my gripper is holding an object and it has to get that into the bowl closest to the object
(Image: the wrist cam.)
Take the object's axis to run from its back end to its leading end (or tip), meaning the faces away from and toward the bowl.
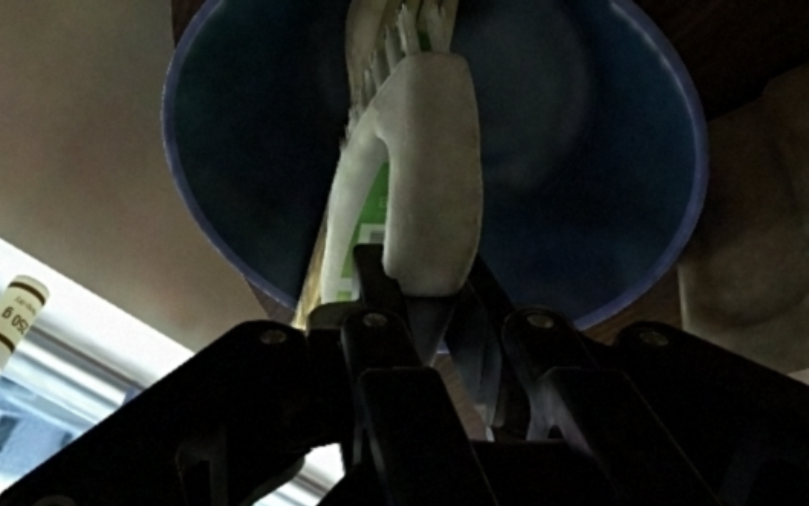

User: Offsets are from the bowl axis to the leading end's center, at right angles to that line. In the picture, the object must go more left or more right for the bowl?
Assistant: More right
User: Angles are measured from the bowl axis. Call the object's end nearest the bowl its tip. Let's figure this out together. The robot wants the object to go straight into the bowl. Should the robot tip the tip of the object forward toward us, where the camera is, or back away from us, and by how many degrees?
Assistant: Back away from us, 6.4 degrees.
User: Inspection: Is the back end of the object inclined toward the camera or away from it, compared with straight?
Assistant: The back end is inclined 6.4° away from the camera.
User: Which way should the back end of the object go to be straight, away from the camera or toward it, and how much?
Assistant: Toward the camera, 6.4 degrees.
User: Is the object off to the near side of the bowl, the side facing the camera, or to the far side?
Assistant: near
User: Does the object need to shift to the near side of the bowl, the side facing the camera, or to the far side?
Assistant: far
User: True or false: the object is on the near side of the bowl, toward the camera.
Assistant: True
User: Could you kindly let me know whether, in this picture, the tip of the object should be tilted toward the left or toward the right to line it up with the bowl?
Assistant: The tip should be tilted toward the right.
